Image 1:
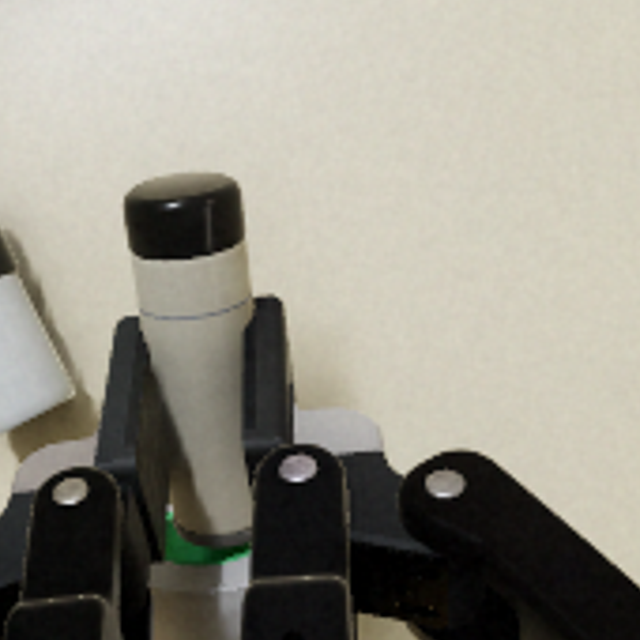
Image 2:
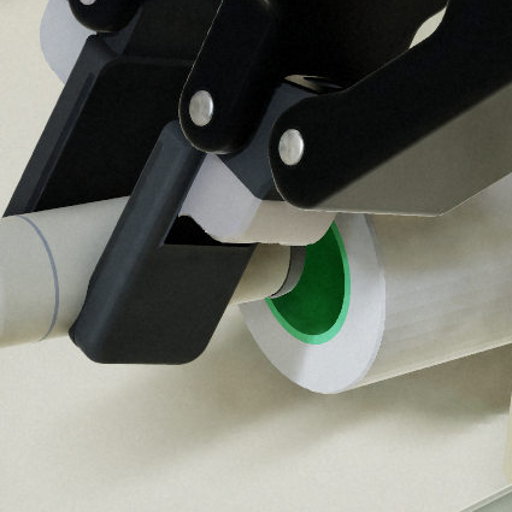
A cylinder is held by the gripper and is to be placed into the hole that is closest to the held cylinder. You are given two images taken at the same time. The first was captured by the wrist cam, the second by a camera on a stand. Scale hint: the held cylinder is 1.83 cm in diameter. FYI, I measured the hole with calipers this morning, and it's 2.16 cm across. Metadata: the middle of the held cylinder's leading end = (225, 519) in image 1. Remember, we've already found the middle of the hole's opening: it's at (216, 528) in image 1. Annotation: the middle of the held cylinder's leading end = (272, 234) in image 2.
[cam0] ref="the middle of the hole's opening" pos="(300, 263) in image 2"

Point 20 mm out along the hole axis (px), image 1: (195, 430)
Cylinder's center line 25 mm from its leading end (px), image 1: (207, 392)
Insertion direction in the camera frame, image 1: [0.15, 0.84, 0.53]
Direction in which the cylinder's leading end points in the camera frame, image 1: [0.09, 0.82, 0.56]
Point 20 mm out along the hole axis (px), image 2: (188, 293)
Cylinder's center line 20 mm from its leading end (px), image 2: (155, 255)
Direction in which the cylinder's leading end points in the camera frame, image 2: [0.79, -0.15, 0.60]
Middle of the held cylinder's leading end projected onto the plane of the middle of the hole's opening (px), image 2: (296, 227)
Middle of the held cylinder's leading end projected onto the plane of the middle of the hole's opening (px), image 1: (229, 540)
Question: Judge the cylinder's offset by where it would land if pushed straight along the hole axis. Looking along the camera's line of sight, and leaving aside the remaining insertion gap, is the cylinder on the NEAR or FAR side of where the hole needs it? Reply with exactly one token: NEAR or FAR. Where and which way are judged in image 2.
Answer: NEAR
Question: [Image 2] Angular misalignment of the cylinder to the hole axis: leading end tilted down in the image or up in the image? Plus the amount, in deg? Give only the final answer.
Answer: 4 degrees down
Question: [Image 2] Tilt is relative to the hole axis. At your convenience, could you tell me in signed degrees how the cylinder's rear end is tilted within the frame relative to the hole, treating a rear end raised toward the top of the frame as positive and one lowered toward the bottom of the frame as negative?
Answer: +4°
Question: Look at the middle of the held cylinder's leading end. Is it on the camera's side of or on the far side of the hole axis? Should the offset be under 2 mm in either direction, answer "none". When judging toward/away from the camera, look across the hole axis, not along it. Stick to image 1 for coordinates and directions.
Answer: Camera's side
